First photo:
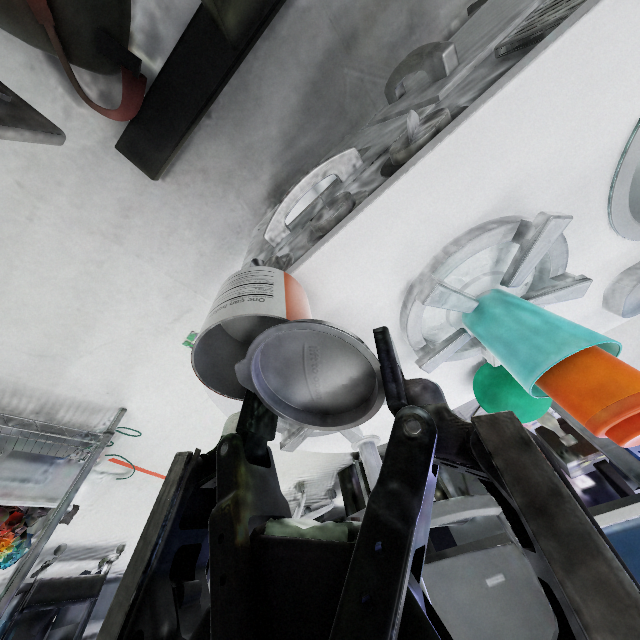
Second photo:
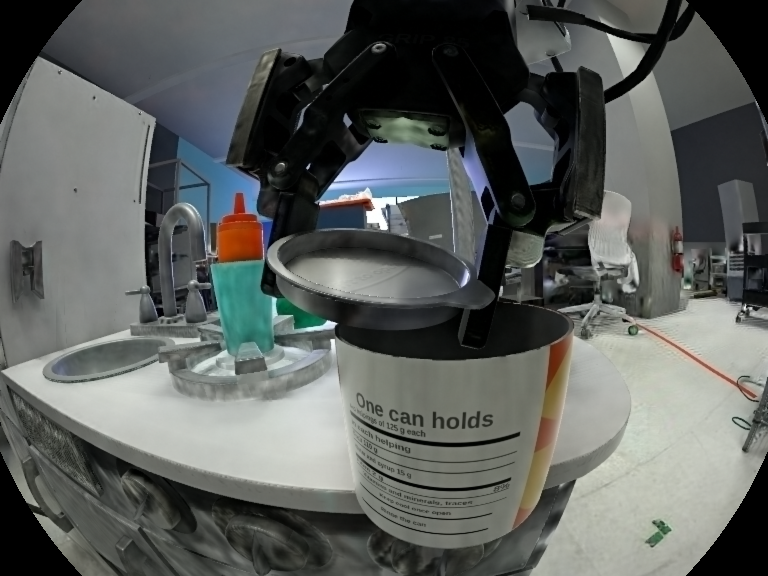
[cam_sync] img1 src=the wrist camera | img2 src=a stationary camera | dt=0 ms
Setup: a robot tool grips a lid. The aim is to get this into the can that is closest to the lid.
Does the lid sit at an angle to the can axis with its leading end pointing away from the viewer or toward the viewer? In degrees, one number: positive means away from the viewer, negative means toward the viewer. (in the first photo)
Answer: 6
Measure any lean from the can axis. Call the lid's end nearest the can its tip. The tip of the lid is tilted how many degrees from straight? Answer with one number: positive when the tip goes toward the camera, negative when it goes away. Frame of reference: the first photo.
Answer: -6°
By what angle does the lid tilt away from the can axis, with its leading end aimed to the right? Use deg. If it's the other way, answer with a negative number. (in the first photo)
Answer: 21
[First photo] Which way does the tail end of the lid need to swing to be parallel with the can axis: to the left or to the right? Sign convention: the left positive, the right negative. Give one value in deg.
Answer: -21
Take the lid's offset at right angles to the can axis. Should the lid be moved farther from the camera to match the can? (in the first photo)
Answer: Yes
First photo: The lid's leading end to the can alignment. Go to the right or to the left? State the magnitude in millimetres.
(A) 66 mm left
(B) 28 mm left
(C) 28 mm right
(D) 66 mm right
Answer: B
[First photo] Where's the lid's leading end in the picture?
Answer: [315, 372]
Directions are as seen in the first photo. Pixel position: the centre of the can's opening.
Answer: [259, 364]
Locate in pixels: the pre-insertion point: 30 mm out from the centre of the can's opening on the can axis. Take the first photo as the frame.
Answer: [255, 418]
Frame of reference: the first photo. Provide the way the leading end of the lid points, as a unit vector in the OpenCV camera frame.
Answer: [0.19, -0.48, 0.86]
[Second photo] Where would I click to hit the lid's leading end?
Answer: [372, 277]
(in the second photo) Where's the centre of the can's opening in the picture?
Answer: [453, 320]
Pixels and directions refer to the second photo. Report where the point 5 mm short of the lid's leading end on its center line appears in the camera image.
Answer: [374, 263]
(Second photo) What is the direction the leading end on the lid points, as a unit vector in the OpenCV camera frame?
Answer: [-0.13, 0.90, 0.41]
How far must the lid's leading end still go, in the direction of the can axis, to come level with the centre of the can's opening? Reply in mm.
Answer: 12 mm
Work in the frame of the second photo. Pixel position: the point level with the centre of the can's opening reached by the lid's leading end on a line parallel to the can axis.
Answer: [374, 314]
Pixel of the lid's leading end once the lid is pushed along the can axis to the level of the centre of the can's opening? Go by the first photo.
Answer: [312, 355]
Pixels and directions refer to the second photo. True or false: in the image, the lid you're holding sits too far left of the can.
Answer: True
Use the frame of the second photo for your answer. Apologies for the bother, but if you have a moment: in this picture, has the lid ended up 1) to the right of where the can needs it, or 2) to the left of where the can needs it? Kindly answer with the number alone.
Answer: 2
